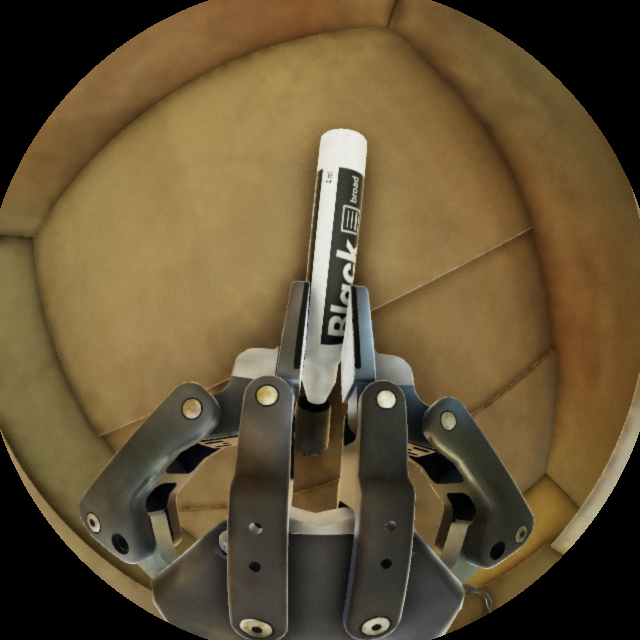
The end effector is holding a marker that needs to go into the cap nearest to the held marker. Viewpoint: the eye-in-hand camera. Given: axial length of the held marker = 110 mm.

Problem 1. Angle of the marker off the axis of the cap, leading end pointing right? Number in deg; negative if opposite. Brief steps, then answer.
Leading end at (316, 399)
50 mm back along its center line: (329, 283)
If it were straight, that would be at (331, 283)
The difference has a component of 2.5 px left
At about 2.61 px/mm, that's 2.5 / 2.61 = 1.0 mm
Its back end leans asin(1.0 / 50) = 1° that way, so its leading end points right
Answer: +1

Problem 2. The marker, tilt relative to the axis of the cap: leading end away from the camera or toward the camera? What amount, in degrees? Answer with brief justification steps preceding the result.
If it were straight, the marker would be seen about 62° from end-on
It's seen about 58° from end-on
Its back end leans 62 - 58 = 4° toward the camera, so its leading end points away from the camera
Answer: away, 4°

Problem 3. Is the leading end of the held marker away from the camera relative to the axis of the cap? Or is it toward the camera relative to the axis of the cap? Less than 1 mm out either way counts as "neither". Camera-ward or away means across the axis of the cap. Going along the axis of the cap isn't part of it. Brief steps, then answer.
Leading end at (316, 399), cap at (313, 403)
Gap along the axis ≈ 2.7 mm
Pushed straight in, it lands at (315, 404)
Its miss has a component of 0.3 px toward the camera
Scale that way ≈ 1.08 px/mm
Offset = 0.3 / 1.08 = 0.3 mm
Answer: neither
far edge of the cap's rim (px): (314, 396)
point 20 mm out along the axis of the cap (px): (319, 362)
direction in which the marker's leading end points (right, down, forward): [-0.10, 0.97, 0.22]
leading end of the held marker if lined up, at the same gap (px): (314, 398)
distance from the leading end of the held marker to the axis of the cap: 0.9 mm
